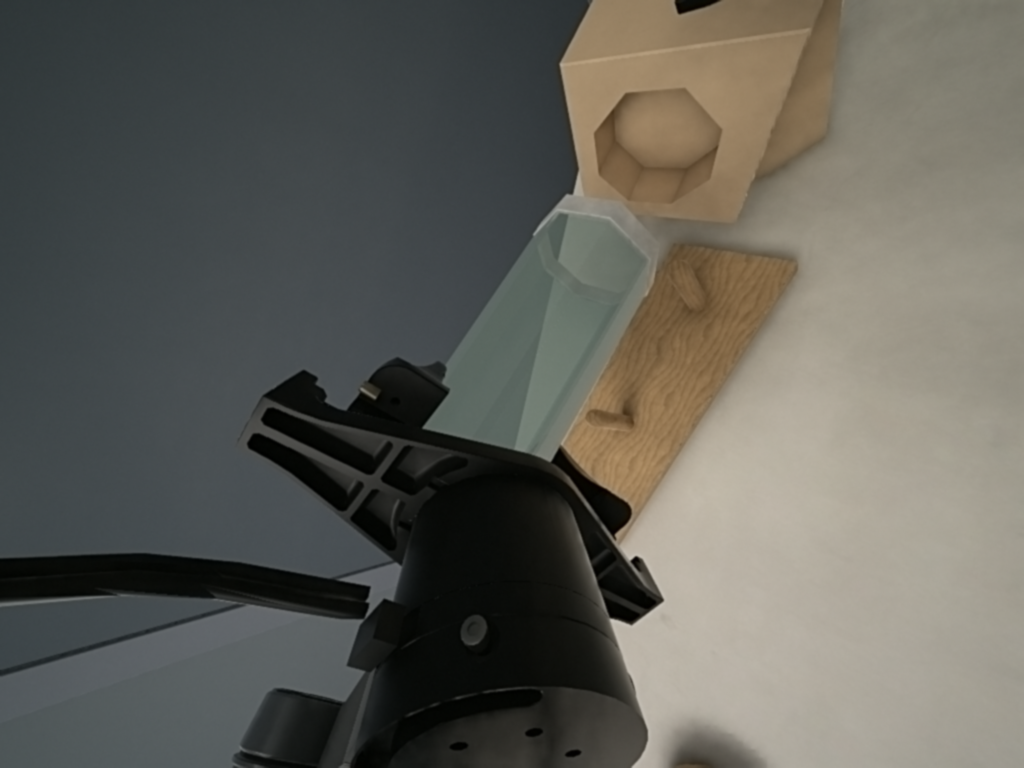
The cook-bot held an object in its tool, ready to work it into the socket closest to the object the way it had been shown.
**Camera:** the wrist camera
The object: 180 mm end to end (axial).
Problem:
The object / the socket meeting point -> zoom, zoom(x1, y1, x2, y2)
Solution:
zoom(340, 30, 930, 620)
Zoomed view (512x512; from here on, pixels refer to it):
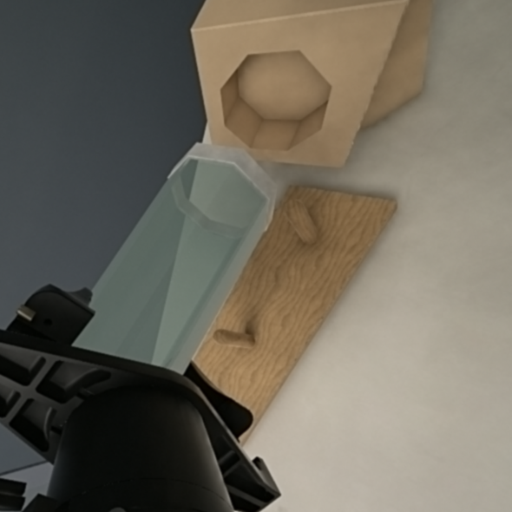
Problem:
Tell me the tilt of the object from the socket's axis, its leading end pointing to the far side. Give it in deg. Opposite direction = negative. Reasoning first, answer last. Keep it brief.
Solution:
If it were straight, the object would be seen about 57° from end-on
It's seen about 52° from end-on
Its tail end leans 57 - 52 = 5° to the near side, so its leading end points to the far side
Answer: 5
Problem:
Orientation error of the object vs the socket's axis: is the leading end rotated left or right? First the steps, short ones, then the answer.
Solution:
Leading end at [223, 192]
50 mm back along its center line: [190, 243]
If it were straight, that would be at [196, 249]
The difference has a component of 7.1 px left
At about 1.35 px/mm, that's 7.1 / 1.35 = 5.3 mm
Its tail end leans asin(5.3 / 50) = 6° that way, so its leading end points right
Answer: right
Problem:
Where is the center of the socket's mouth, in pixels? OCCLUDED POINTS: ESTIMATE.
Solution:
[269, 109]
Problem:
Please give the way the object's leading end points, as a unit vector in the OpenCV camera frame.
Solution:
[0.52, -0.83, 0.18]
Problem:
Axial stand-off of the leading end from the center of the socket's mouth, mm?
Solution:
80.6 mm
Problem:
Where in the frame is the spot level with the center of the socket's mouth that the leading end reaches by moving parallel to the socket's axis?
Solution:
[263, 106]
